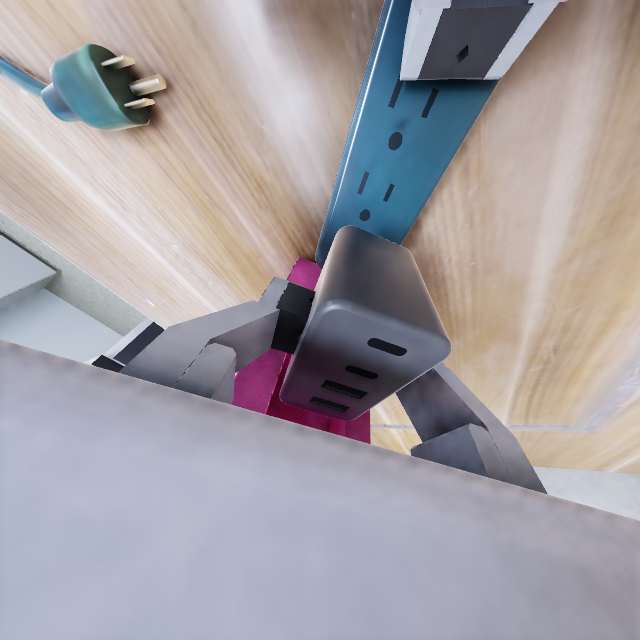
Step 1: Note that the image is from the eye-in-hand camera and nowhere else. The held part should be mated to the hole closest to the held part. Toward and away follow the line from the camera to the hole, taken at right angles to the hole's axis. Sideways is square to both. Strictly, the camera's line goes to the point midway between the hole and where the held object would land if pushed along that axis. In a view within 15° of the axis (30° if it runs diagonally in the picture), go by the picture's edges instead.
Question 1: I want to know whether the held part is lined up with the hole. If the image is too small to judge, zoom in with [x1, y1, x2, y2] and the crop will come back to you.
[130, 160, 450, 480]
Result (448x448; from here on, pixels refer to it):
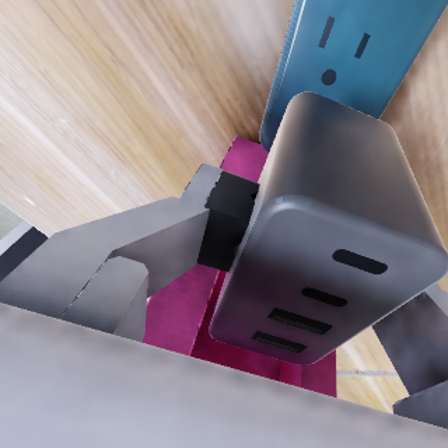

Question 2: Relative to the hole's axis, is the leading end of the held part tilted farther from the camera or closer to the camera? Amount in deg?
1.5° closer

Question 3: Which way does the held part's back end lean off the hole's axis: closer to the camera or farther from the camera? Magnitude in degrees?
1.5° farther

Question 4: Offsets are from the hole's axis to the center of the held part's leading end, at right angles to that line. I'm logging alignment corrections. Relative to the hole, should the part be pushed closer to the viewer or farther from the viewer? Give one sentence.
It should be pushed closer to the viewer.

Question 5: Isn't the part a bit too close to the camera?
No

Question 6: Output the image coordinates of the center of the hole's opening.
[259, 301]

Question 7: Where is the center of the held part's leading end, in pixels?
[269, 286]

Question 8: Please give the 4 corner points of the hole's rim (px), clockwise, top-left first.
[230, 236], [308, 261], [300, 393], [185, 361]

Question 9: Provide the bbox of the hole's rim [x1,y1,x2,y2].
[185, 236, 308, 393]

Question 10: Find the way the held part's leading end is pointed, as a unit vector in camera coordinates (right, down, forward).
[-0.32, 0.65, 0.69]

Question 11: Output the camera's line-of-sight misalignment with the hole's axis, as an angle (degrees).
30.2

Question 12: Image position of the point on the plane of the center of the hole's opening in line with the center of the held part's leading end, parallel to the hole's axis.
[263, 296]

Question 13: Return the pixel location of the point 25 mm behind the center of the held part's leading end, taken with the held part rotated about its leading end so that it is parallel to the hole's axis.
[297, 240]

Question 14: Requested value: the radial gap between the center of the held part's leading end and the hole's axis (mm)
2
